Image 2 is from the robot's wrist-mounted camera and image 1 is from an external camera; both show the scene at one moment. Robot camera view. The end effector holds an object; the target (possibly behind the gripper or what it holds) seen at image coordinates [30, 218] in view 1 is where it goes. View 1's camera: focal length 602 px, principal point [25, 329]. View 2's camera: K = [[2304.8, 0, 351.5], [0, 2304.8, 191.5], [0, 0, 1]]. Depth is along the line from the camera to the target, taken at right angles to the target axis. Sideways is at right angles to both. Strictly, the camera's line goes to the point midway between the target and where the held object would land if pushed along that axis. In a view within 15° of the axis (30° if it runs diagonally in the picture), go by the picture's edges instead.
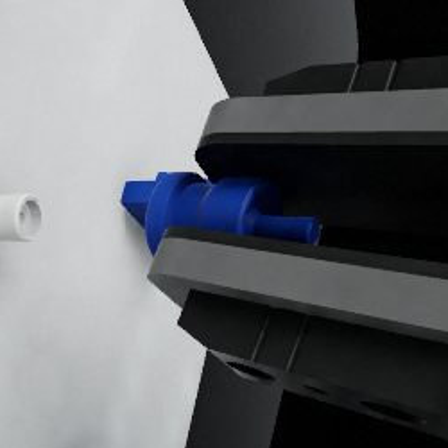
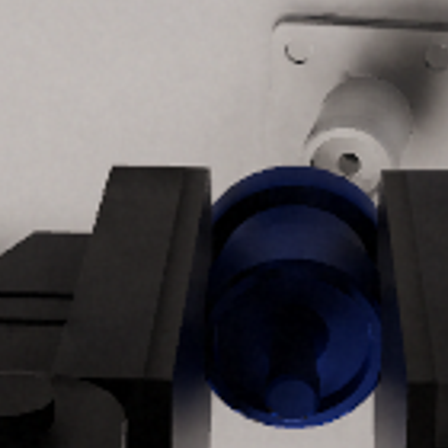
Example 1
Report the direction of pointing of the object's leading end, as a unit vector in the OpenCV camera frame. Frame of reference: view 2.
[-0.02, -0.42, 0.91]
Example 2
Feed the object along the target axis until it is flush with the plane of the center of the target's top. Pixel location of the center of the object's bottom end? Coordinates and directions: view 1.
[37, 219]
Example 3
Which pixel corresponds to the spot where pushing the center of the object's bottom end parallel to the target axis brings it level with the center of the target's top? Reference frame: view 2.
[338, 148]
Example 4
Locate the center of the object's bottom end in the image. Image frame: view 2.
[294, 251]
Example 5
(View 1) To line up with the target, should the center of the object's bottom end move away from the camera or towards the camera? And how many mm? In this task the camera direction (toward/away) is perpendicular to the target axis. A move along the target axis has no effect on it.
towards, 2.1 mm
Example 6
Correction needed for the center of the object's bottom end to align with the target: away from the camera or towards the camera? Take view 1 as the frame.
towards
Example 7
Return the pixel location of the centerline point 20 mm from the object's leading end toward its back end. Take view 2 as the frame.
[292, 387]
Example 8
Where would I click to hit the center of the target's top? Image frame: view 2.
[345, 172]
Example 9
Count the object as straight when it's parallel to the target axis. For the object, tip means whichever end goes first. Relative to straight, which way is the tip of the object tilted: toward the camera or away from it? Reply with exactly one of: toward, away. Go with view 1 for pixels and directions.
away
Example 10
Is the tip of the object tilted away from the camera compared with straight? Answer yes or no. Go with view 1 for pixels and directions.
yes
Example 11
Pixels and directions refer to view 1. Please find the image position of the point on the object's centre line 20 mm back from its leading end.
[302, 230]
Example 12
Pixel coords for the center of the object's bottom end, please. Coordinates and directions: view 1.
[171, 219]
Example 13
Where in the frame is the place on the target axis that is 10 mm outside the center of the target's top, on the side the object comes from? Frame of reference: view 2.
[330, 210]
